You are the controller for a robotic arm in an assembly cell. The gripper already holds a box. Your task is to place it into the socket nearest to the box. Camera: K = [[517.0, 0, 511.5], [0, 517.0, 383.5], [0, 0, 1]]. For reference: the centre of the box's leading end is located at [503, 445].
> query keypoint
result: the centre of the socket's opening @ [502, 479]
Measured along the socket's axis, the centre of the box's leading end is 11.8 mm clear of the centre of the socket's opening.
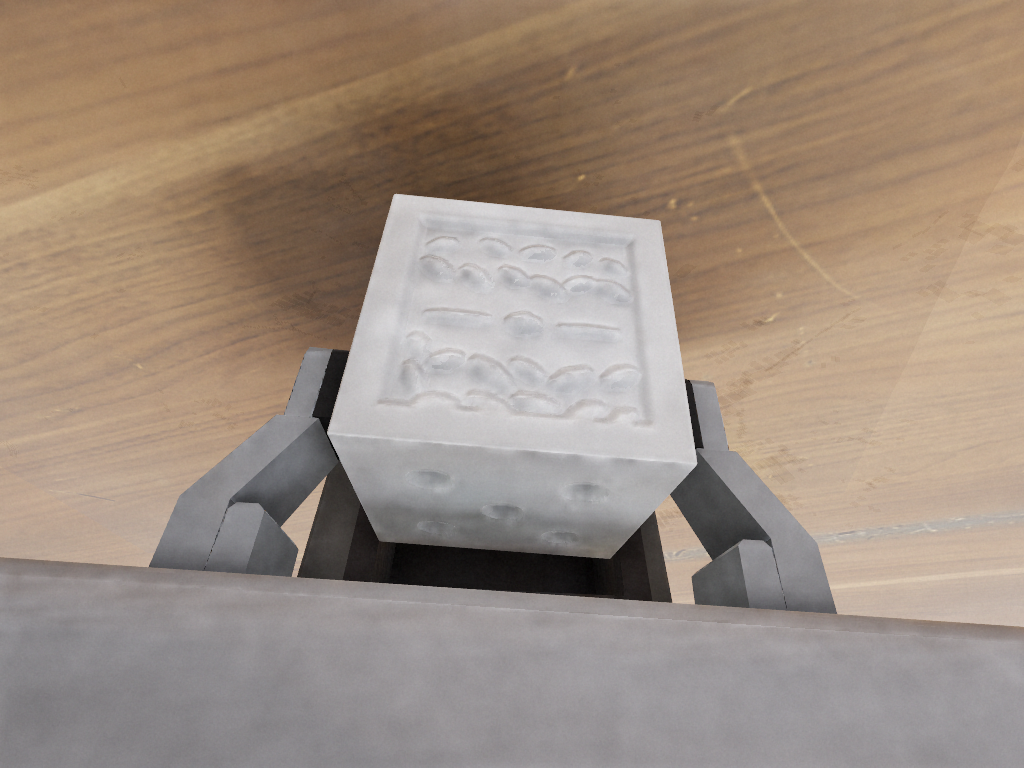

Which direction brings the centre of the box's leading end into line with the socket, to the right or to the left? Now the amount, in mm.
Right, 1.2 mm

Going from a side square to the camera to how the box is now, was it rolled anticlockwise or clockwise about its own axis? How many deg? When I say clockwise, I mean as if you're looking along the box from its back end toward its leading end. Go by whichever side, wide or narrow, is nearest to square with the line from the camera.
Anticlockwise, 4°

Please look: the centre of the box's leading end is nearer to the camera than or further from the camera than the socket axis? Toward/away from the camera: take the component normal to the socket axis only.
Further

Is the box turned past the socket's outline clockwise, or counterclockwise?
clockwise

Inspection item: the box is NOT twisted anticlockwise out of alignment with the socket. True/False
True

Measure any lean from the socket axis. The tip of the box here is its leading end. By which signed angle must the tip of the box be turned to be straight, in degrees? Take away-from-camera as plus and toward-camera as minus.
-9°

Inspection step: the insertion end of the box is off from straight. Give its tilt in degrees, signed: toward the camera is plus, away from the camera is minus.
-9°

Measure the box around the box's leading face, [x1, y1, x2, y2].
[378, 352, 610, 559]

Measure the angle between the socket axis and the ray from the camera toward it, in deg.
32°

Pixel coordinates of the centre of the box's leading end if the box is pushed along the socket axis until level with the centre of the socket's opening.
[499, 470]

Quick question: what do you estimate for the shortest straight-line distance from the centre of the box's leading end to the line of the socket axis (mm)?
2.9 mm
